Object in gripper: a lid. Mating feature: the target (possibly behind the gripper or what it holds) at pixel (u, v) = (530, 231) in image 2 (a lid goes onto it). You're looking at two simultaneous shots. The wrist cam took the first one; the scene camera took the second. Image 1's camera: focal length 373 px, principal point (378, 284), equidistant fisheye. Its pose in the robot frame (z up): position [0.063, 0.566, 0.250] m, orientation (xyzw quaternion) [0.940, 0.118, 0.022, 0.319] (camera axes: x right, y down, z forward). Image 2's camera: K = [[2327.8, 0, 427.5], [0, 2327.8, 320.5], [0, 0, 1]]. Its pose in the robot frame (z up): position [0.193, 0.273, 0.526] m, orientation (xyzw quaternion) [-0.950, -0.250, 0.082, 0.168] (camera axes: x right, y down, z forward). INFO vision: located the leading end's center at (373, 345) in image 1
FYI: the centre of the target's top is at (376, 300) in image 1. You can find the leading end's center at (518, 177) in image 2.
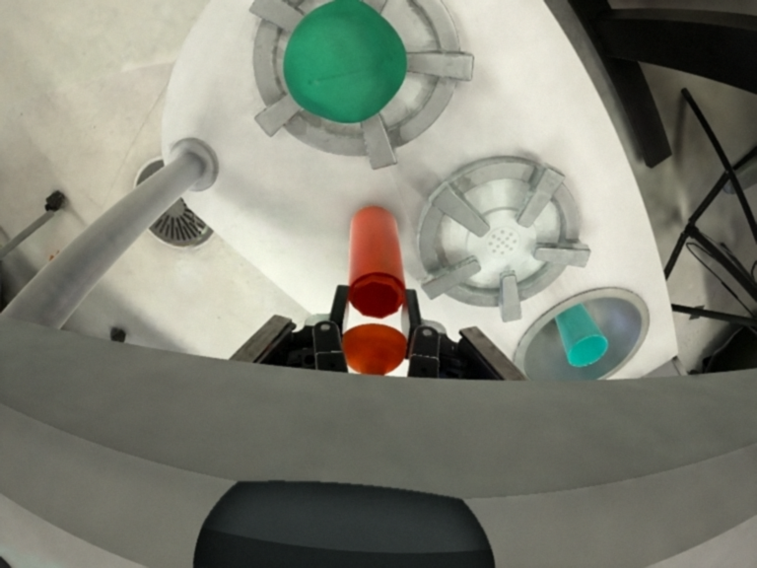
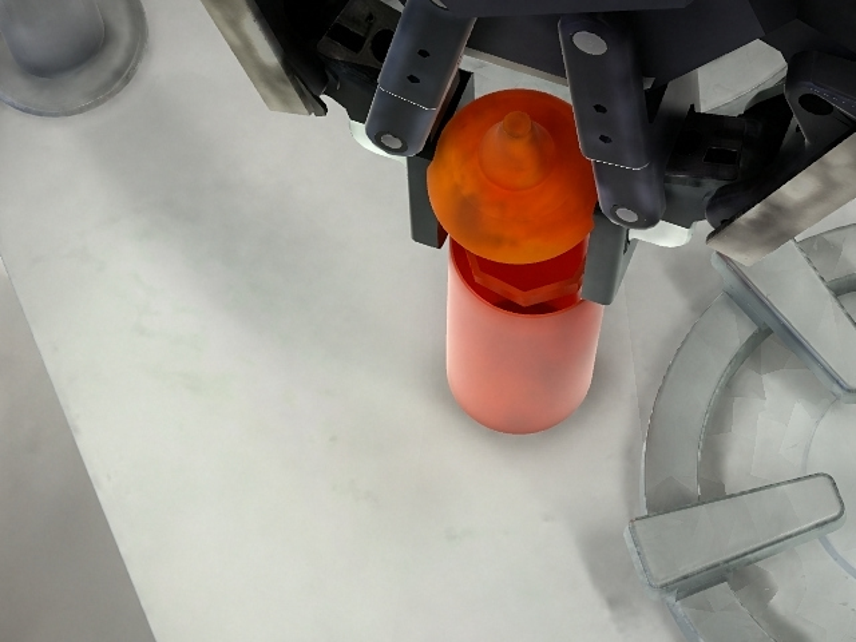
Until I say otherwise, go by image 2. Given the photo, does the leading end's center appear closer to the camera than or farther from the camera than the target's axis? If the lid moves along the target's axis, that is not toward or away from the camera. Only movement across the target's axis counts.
Closer

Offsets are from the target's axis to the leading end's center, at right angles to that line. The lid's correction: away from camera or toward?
Away from the camera.

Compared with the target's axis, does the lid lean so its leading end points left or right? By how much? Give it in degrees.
1 degree right

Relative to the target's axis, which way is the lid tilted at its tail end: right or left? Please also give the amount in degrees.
1 degree left

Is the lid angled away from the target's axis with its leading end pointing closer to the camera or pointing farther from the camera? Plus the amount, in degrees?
4 degrees farther

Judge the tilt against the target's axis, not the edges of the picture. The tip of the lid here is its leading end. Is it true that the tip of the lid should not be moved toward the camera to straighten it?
No

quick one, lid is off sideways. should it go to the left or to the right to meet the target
to the right

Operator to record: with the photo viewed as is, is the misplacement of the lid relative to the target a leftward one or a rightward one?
Leftward
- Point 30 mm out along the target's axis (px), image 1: (374, 337)
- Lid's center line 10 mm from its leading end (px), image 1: (372, 361)
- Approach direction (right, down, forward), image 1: [0.03, -0.61, 0.80]
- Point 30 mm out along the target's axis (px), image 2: (526, 170)
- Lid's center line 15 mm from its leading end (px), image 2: (514, 149)
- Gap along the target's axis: 33 mm
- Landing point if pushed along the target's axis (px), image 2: (524, 244)
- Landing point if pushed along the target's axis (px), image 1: (376, 304)

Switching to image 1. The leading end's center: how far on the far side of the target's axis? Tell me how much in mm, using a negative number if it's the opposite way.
3

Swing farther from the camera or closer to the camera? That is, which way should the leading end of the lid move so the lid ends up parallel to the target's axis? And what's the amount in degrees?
4 degrees farther

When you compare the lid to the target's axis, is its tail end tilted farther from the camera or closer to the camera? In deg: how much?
4 degrees farther
